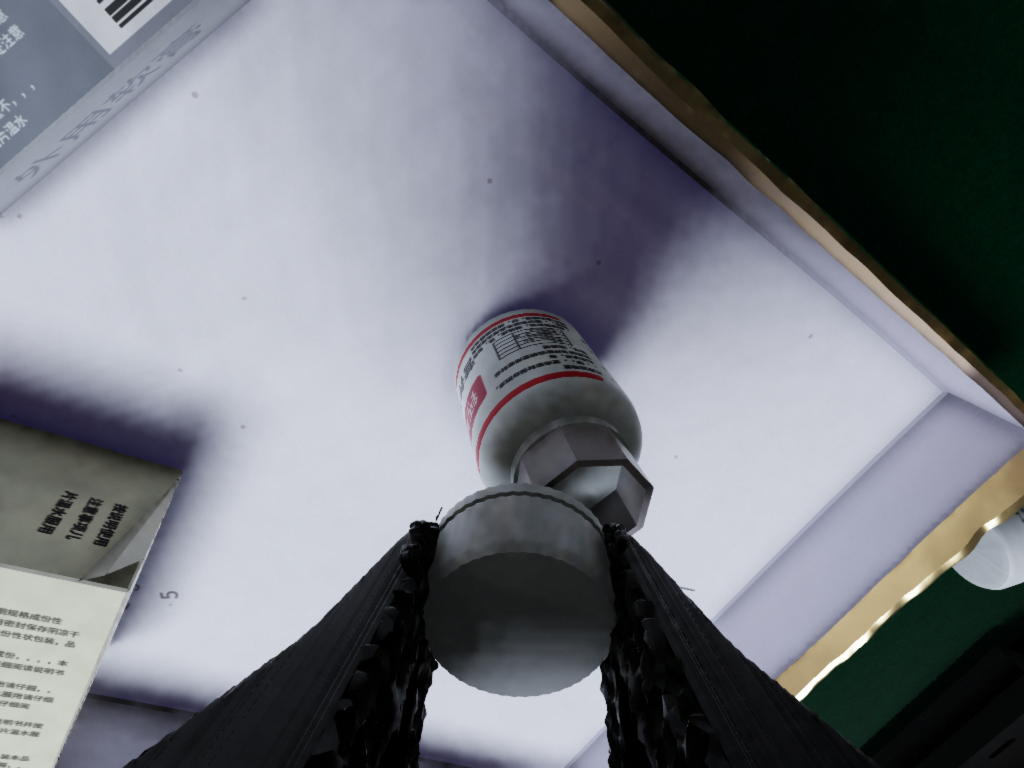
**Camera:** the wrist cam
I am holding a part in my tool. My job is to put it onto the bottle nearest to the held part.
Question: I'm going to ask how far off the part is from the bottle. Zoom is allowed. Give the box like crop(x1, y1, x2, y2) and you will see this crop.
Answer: crop(310, 290, 760, 740)
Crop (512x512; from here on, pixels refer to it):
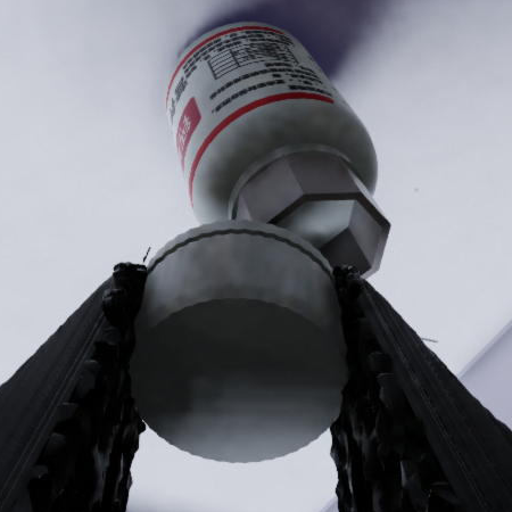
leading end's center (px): (239, 304)
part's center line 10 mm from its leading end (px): (237, 354)
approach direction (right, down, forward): [-0.21, -0.47, 0.86]
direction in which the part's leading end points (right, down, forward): [0.03, -0.40, 0.92]
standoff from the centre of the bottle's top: 8.7 mm
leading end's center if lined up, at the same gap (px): (339, 288)
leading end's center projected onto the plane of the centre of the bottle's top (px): (226, 264)
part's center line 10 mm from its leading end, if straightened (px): (255, 358)
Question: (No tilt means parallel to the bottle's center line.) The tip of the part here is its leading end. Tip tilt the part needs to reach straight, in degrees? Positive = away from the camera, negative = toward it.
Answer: -9°
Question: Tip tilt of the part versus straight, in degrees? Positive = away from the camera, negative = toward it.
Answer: +9°
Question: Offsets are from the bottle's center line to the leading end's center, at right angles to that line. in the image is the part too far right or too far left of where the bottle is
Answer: too far left
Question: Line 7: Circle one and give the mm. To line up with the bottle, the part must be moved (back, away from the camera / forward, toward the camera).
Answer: Back, away from the camera, 5.0 mm
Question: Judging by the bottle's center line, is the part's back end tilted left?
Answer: yes
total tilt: 15 degrees
